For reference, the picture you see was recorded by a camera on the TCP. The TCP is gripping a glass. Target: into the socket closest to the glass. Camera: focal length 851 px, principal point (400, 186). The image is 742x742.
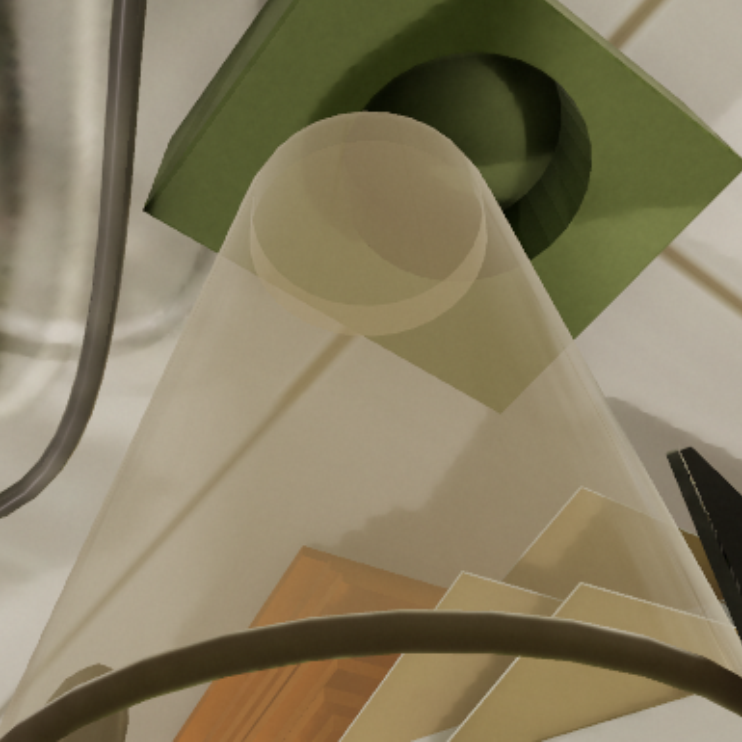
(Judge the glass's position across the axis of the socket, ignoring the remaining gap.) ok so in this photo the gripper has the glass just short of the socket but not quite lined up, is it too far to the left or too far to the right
too far to the left
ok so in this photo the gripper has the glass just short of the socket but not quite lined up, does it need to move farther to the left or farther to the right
farther to the right
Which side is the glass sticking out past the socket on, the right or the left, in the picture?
left
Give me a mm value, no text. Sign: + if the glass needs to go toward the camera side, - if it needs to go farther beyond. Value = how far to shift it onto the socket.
-4
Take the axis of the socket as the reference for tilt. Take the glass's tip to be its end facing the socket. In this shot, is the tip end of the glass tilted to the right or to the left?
It's tilted to the right.
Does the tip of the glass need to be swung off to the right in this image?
No.
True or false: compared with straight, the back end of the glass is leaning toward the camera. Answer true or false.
false
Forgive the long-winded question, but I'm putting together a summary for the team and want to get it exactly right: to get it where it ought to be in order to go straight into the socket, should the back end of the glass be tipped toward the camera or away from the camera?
Toward
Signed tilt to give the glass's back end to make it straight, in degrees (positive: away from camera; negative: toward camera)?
-4°
